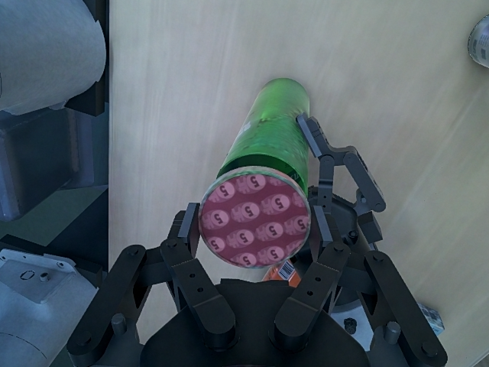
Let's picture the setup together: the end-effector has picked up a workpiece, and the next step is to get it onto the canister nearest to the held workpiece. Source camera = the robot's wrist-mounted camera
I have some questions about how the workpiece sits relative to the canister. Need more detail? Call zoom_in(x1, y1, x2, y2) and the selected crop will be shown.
zoom_in(120, 130, 330, 340)
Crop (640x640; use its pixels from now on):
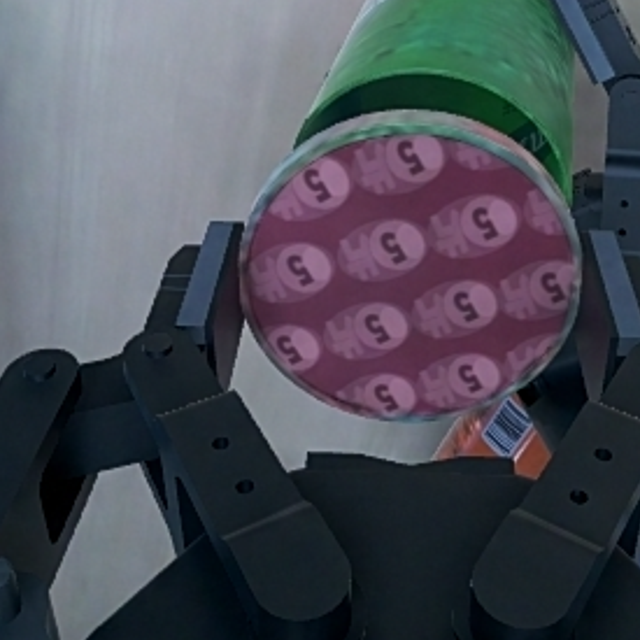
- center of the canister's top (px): (426, 198)
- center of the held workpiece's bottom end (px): (409, 264)
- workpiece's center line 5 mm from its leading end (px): (409, 277)
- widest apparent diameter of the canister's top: 287 px
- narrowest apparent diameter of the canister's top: 237 px
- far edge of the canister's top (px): (397, 305)
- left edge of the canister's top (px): (288, 160)
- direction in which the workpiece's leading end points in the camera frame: [0.02, -0.41, 0.91]
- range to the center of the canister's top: 22.7 cm
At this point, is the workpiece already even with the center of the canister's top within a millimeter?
no
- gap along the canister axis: 24.9 mm
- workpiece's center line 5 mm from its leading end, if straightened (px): (405, 279)
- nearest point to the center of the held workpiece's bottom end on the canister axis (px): (408, 261)
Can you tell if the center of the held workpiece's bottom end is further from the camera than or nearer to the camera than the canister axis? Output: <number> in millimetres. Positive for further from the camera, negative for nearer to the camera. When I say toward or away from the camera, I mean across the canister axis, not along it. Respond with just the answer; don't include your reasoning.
0.9
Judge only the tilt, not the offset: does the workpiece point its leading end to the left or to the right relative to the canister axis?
left
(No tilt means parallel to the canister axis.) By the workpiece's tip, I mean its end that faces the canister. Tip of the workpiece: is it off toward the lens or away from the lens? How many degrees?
Away from the lens, 9°
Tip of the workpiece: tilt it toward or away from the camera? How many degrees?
Toward, 9°
